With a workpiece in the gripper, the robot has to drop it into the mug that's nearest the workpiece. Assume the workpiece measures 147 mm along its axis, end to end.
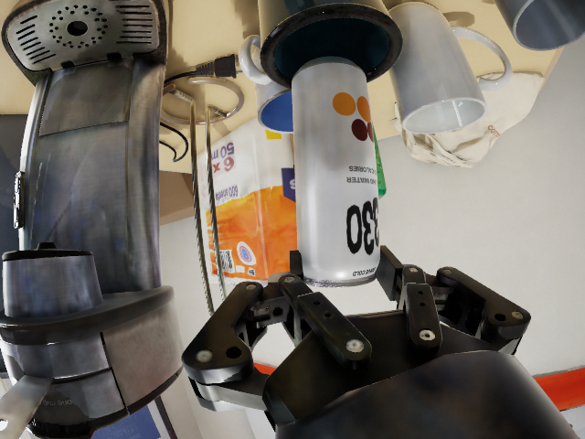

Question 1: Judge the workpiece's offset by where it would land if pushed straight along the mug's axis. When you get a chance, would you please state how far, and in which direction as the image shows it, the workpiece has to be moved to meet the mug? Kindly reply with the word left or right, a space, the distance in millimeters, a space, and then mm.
right 6.4 mm

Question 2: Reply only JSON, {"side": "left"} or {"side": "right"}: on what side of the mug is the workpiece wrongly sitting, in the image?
{"side": "left"}

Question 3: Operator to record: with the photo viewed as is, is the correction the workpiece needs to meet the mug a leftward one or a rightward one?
Rightward

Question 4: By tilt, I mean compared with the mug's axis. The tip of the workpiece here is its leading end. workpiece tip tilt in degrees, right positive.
5

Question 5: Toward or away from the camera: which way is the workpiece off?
Away from the camera
